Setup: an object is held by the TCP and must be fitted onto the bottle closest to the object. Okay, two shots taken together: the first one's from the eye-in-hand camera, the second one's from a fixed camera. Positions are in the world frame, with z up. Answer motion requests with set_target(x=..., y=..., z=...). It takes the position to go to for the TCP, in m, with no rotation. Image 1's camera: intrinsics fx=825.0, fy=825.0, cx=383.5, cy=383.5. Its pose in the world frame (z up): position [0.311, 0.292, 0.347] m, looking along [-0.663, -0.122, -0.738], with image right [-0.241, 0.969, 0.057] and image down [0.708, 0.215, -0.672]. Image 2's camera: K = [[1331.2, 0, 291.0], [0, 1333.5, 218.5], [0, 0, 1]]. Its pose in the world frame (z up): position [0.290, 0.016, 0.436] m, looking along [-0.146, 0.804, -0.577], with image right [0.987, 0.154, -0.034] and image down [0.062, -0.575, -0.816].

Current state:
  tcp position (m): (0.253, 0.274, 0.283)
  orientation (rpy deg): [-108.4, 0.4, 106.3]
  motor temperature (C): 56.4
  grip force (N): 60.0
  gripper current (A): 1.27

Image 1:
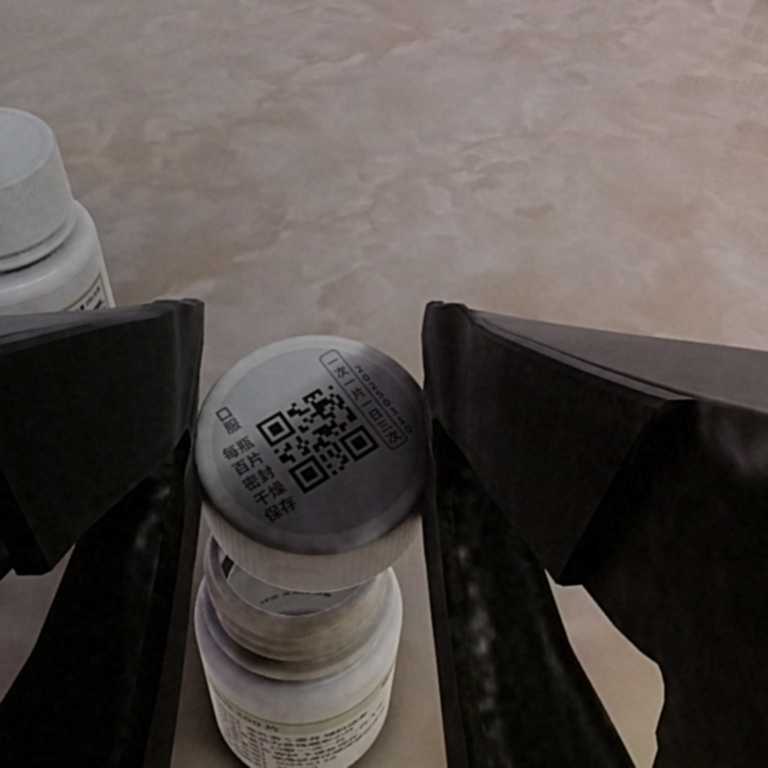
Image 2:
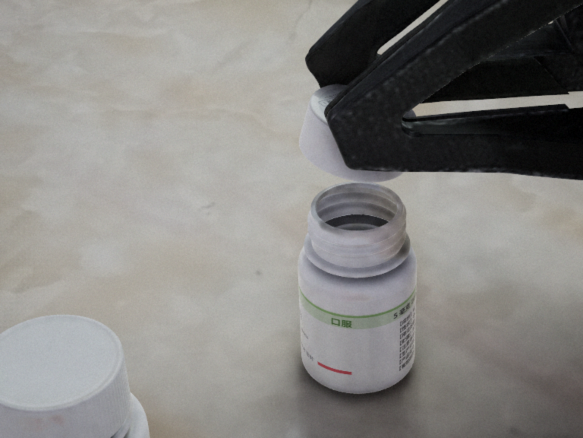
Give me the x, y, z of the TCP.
(0.253, 0.274, 0.283)
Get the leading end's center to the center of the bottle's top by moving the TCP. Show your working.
Now at (0.253, 0.274, 0.283)
Move by (0.001, -0.002, -0.014)
x: 0.253 + 0.001 = 0.254
y: 0.274 - 0.002 = 0.272
z: 0.283 - 0.014 = 0.269
=> set_target(x=0.254, y=0.272, z=0.269)
